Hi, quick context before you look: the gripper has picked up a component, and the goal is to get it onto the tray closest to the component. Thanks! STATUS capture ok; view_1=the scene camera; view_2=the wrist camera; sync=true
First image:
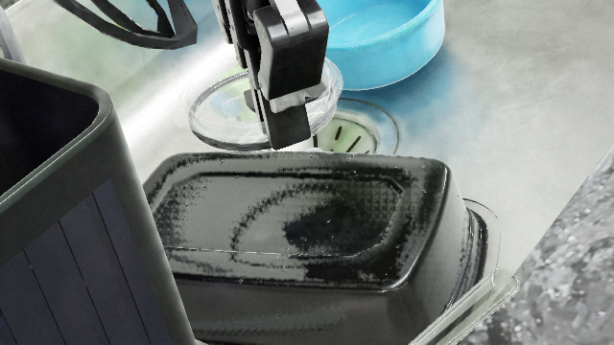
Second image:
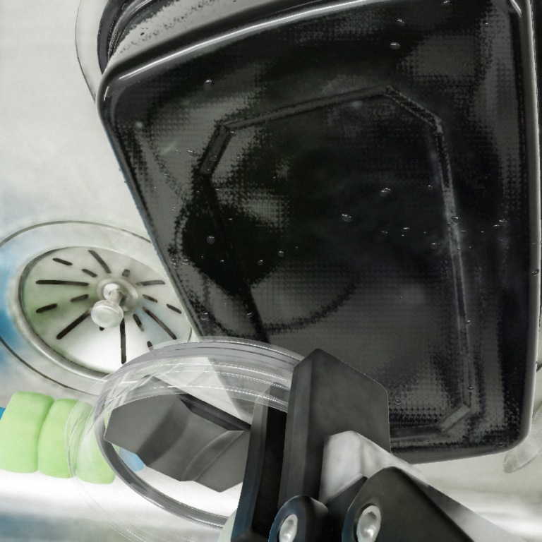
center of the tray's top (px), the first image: (271, 211)
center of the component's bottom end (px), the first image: (264, 113)
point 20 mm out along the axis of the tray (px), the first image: (262, 182)
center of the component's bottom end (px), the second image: (237, 437)
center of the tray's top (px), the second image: (356, 309)
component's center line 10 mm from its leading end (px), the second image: (230, 467)
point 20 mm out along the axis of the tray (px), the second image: (359, 354)
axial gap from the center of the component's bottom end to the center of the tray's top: 37 mm
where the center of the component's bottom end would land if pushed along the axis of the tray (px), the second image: (250, 345)
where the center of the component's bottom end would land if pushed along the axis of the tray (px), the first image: (279, 167)
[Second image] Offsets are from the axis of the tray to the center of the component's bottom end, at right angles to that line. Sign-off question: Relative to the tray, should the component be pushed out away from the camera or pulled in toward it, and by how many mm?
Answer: In toward the camera, 19 mm
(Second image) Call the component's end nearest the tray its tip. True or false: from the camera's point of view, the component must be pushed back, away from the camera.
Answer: False
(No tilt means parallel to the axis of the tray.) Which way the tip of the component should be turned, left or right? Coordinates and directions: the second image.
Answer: It should be turned to the left.
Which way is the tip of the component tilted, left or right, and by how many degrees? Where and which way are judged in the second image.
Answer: Right, 3.8 degrees
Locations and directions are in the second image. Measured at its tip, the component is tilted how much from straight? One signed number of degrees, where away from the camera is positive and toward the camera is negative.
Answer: +1.6°
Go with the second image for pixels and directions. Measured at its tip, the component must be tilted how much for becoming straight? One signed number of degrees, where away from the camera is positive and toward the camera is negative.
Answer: -1.6°
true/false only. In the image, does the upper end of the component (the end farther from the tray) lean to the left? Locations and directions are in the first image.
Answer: false
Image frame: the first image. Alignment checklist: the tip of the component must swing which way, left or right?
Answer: right
